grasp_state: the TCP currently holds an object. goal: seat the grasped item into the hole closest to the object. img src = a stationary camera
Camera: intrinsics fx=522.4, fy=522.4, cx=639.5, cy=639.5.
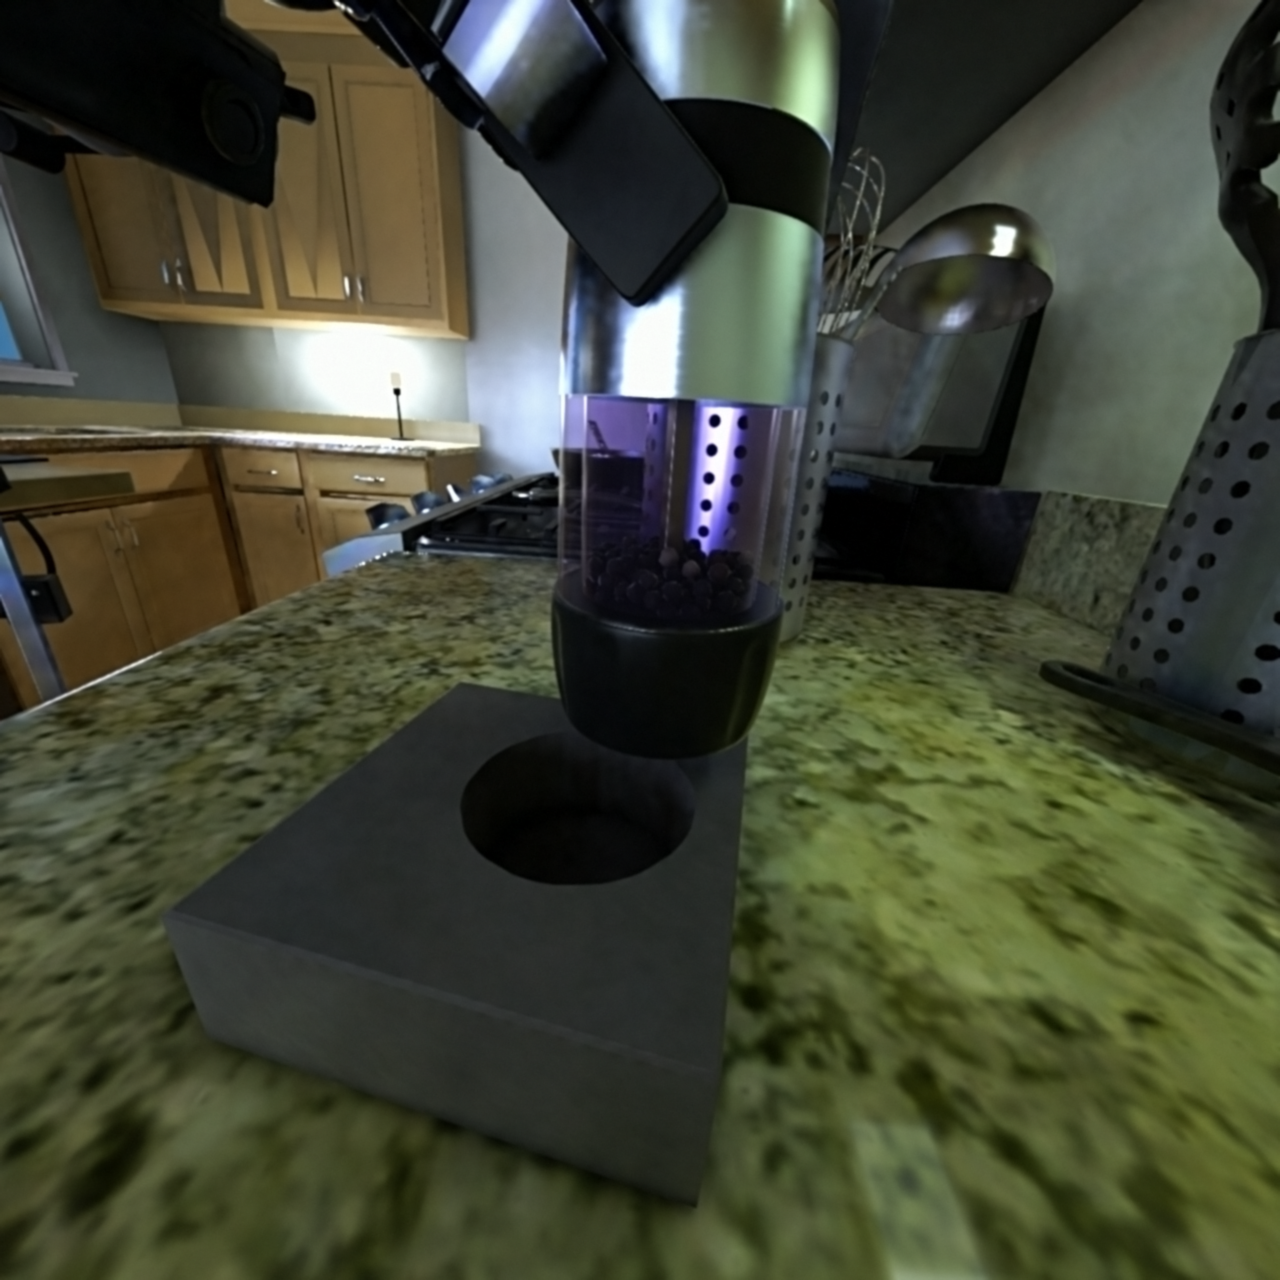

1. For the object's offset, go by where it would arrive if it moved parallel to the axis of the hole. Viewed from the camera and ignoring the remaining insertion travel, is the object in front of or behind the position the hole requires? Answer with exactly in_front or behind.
behind

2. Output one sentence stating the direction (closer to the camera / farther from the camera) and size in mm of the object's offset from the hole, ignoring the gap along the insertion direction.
The object is 18 mm farther from the camera.

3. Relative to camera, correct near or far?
Near

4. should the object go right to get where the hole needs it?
no

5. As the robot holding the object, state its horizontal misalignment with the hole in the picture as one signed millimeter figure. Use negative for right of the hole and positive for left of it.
-20 mm
